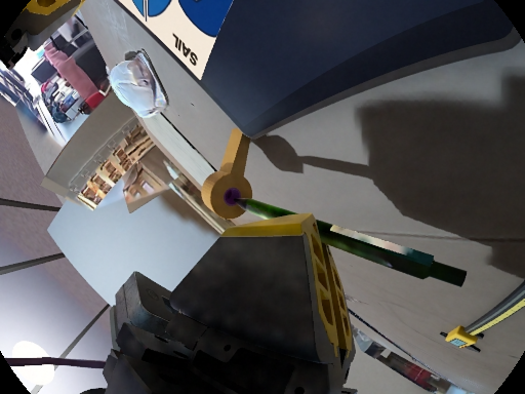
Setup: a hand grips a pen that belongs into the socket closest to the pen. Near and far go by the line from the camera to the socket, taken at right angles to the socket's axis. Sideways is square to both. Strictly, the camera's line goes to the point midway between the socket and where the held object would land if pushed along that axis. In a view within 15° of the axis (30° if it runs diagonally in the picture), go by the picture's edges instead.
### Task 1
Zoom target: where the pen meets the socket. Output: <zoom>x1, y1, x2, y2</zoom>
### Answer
<zoom>190, 140, 300, 250</zoom>
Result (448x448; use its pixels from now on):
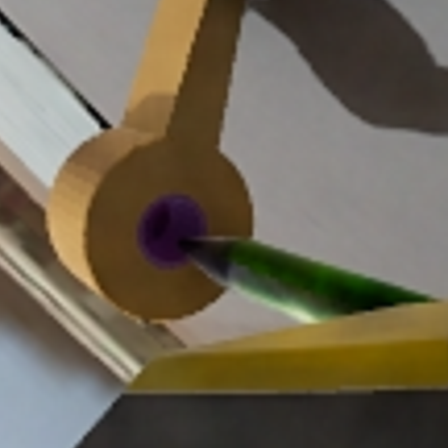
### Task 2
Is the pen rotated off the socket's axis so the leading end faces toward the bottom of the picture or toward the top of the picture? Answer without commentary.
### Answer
down
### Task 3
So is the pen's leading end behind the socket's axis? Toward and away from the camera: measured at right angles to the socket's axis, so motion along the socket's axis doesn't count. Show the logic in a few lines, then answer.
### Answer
Leading end at [181, 243], socket at [172, 231]
Gap along the axis ≈ 0.6 mm
Pushed straight in, it lands at [180, 243]
Its miss has a component of 11.8 px away from the viewer
Scale that way ≈ 4.75 px/mm
Offset = 11.8 / 4.75 = 2.5 mm
Final answer: yes
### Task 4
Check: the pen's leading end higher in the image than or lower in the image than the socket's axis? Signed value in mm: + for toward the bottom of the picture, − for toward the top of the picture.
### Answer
+1.3
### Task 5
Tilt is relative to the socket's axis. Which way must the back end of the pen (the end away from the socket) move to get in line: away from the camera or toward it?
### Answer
Toward it
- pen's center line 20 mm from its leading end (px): [241, 265]
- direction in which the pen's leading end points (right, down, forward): [-0.61, -0.17, 0.77]
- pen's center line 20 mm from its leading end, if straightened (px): [231, 269]
